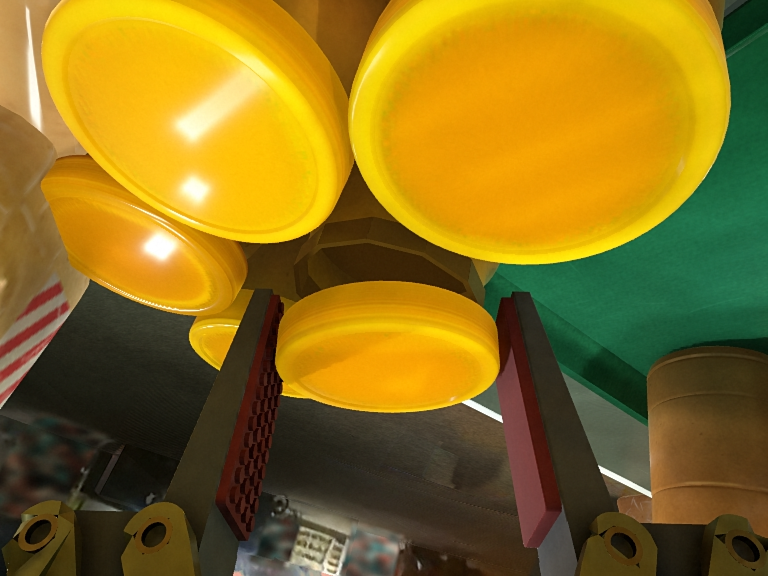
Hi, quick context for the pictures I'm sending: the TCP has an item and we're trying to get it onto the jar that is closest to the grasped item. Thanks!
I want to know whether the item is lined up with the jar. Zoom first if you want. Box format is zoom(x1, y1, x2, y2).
zoom(160, 150, 570, 560)
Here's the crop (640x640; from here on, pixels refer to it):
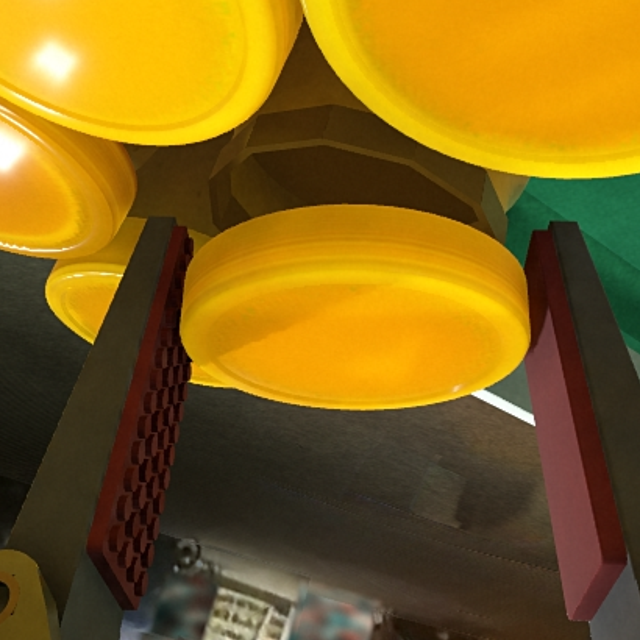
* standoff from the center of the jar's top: 0.0082 m

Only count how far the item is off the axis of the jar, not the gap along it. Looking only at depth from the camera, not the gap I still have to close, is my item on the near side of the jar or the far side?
It's on the far side.

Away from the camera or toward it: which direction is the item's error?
Away from the camera.
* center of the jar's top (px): (350, 238)
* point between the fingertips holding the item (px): (361, 254)

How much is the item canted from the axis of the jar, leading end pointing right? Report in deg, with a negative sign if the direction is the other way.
-12

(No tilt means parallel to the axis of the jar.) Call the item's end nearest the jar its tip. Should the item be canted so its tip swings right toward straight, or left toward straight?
Right
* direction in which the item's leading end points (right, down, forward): [0.02, -0.83, 0.55]
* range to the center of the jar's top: 13.1 cm
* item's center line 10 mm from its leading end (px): (354, 352)
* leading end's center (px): (355, 298)
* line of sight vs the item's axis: 63°
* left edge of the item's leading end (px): (185, 285)
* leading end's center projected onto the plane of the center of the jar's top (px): (365, 259)
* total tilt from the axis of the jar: 12°
